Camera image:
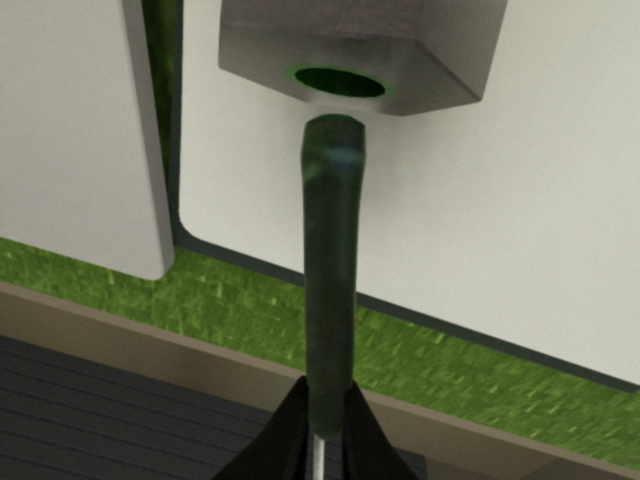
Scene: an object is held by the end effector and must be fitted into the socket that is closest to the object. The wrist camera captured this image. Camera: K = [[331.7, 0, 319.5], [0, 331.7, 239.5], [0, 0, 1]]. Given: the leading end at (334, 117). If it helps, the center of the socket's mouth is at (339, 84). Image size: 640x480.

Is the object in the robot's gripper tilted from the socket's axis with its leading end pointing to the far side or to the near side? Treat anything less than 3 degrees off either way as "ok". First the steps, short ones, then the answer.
If it were straight, the object would be seen about 81° from end-on
It's seen about 77° from end-on
Its back end leans 81 - 77 = 4° to the near side, so its leading end points to the far side
Answer: Far side
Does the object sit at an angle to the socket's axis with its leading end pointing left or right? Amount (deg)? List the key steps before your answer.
Leading end at (334, 117)
50 mm back along its center line: (329, 306)
If it were straight, that would be at (302, 299)
The difference has a component of 27.5 px right
At about 3.57 px/mm, that's 27.5 / 3.57 = 7.7 mm
Its back end leans asin(7.7 / 50) = 9° that way, so its leading end points left
Answer: 9 degrees left
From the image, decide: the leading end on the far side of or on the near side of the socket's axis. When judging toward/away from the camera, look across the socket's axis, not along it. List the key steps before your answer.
Leading end at (334, 117), socket at (339, 84)
Gap along the axis ≈ 6.7 mm
Pushed straight in, it lands at (339, 90)
Its miss has a component of 5.7 px to the far side
Scale that way ≈ 1.05 px/mm
Offset = 5.7 / 1.05 = 5.4 mm
Answer: Far side
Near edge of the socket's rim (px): (342, 70)
